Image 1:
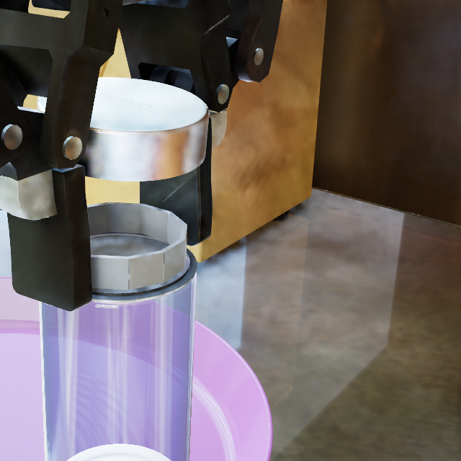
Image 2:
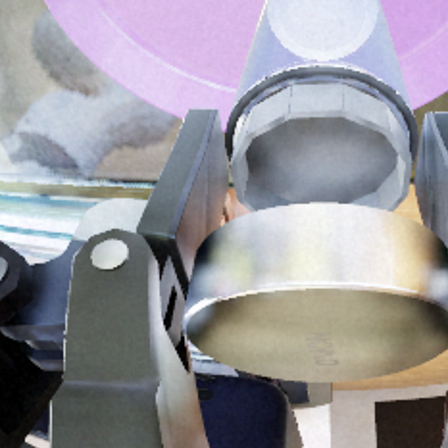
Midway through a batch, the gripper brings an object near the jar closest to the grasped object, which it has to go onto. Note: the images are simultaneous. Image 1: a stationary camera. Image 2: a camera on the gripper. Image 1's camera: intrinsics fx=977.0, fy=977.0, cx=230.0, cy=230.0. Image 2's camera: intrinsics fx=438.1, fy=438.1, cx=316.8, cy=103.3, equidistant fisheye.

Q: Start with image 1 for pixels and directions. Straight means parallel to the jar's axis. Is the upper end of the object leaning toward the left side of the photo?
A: No
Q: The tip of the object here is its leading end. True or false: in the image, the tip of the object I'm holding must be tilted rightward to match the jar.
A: True
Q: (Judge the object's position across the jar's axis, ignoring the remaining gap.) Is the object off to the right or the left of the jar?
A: It's off to the right.
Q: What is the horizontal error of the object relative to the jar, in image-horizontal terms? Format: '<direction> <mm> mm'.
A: right 0.8 mm
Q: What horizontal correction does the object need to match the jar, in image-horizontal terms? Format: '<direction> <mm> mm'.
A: left 0.8 mm
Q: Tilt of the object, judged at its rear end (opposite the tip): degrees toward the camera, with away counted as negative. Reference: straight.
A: 2°
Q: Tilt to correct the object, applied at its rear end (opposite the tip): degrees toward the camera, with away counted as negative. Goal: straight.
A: -2°
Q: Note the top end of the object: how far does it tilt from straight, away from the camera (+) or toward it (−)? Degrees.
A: -2°
